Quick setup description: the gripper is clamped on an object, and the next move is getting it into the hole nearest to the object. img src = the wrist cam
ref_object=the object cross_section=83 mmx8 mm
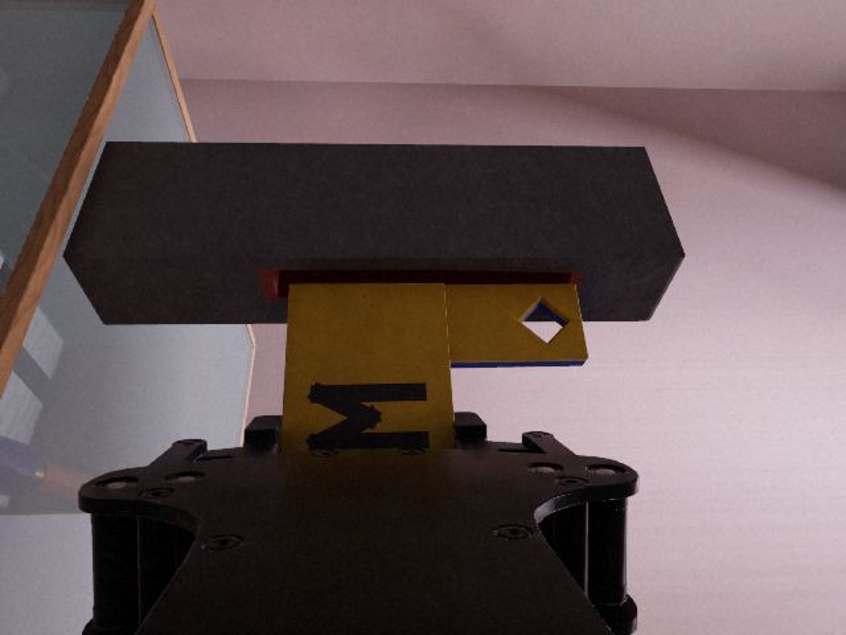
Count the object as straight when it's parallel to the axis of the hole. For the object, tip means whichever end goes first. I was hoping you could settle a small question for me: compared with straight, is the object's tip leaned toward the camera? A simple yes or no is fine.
Yes
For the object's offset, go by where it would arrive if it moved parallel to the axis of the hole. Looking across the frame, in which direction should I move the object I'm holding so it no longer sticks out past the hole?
To the left.
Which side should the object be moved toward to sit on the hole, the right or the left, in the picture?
left
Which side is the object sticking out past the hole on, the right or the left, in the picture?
right
